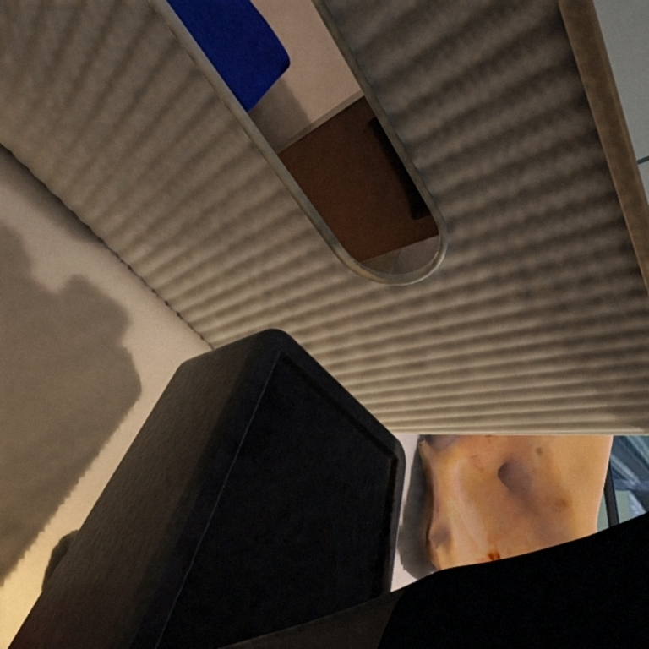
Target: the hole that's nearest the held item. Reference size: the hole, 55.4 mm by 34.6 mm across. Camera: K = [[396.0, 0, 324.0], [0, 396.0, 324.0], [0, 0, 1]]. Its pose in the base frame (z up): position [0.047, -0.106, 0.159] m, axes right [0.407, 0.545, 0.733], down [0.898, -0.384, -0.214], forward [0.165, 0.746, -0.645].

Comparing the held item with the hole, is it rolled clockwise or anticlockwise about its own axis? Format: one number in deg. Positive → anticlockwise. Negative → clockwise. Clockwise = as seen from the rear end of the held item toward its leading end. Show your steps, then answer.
Across its leading end, its midline runs from (231, 339) to (359, 448)
Matched to the hole, that would run from (233, 338) to (356, 448)
So it's rolled about 2° anticlockwise
Answer: 2
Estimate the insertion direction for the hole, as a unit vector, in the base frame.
[-0.36, 0.93, 0.00]
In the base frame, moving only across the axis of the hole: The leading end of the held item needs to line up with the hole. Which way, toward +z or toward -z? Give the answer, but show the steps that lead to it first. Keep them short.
Move to the right ≈ -0.8 mm, along [0.76, 0.29, 0.58]
Move further from the camera ≈ 6.7 mm, along [0.54, 0.21, -0.81]
z: -0.8 × 0.58 + 6.7 × -0.81 = -5.9 mm
Answer: -z
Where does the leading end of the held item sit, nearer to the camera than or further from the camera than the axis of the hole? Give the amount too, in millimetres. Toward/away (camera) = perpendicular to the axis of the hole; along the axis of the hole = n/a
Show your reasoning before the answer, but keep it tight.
Leading end at (303, 400), hole at (418, 161)
Gap along the axis ≈ 146.0 mm
Pushed straight in, it lands at (426, 149)
Its miss has a component of 14.4 px nearer to the camera
Scale that way ≈ 2.14 px/mm
Offset = 14.4 / 2.14 = 6.7 mm
Answer: 6.7 mm nearer
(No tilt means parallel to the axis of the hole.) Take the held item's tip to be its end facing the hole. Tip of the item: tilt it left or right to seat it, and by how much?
Right by 7°
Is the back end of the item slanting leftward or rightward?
It slants rightward.
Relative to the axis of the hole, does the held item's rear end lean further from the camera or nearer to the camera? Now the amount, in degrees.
0°
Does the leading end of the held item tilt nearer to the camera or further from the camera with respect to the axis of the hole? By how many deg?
0°
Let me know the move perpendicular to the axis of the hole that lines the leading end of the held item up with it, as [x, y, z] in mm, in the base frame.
[3.0, 1.2, -5.9]
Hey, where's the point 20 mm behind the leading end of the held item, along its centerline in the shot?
(274, 485)
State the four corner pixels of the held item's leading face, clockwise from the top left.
(191, 354), (279, 319), (408, 443), (318, 452)
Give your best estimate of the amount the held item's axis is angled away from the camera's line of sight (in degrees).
62
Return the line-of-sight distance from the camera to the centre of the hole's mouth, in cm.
21.1 cm
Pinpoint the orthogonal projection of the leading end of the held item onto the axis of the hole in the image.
(294, 410)
